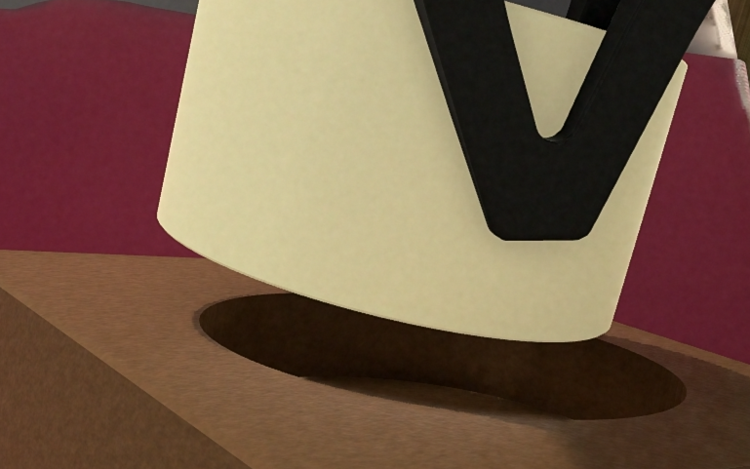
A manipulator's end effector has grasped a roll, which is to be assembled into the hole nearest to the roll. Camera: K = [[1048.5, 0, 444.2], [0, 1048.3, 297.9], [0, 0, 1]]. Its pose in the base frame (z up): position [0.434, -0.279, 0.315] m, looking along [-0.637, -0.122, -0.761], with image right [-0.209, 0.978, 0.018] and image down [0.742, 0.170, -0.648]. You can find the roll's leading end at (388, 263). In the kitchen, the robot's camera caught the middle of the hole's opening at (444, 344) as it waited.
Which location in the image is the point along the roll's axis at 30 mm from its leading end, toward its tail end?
(427, 105)
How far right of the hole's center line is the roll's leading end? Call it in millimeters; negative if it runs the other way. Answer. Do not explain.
-12
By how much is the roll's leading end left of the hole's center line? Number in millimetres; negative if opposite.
12
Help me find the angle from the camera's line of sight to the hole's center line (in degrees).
78 degrees
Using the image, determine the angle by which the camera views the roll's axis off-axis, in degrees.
79 degrees
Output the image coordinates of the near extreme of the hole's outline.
(444, 409)
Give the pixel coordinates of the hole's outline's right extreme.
(680, 379)
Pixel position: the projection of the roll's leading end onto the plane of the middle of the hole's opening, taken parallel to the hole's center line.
(378, 332)
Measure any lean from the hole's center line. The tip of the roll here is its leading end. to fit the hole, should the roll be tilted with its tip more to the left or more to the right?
right
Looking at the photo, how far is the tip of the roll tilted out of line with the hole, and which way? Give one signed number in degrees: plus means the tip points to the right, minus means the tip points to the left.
-6°
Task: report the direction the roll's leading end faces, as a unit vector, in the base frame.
[0.62, -0.11, -0.78]
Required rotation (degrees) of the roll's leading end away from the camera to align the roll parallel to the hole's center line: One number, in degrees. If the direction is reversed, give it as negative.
-3
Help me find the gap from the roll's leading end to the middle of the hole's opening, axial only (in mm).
13 mm
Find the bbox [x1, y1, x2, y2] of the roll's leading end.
[157, 201, 609, 343]
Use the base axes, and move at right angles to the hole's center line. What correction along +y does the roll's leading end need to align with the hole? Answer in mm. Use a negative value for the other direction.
13
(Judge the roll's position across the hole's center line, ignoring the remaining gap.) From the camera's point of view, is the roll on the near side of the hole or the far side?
The far side.
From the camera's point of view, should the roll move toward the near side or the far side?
Toward the near side.
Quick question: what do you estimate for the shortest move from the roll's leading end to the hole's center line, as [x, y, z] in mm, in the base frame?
[0.7, 12.8, 0.6]
